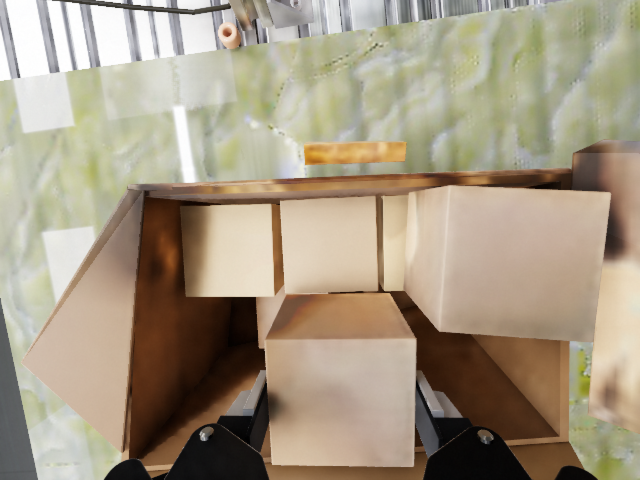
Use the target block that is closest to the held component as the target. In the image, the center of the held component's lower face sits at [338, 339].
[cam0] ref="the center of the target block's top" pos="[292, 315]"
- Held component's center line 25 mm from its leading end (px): [339, 363]
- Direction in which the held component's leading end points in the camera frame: [0.04, -0.15, 0.99]
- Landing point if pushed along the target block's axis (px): [338, 311]
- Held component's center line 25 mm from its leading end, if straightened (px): [338, 360]
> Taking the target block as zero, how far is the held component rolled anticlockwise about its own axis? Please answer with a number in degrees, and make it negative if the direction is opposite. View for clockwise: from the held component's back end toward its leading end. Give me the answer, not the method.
-1
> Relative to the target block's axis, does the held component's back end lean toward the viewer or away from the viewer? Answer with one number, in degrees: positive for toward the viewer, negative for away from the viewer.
-3
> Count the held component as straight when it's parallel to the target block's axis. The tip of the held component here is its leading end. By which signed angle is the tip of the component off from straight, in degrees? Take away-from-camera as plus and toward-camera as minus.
-3°
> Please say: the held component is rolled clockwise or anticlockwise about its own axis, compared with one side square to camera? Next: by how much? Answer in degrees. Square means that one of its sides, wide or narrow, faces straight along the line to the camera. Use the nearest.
Clockwise, 1°
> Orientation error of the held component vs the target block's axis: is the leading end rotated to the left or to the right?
Left
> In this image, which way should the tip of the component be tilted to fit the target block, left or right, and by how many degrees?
Right, 2 degrees
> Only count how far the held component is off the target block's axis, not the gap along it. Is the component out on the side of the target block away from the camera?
No
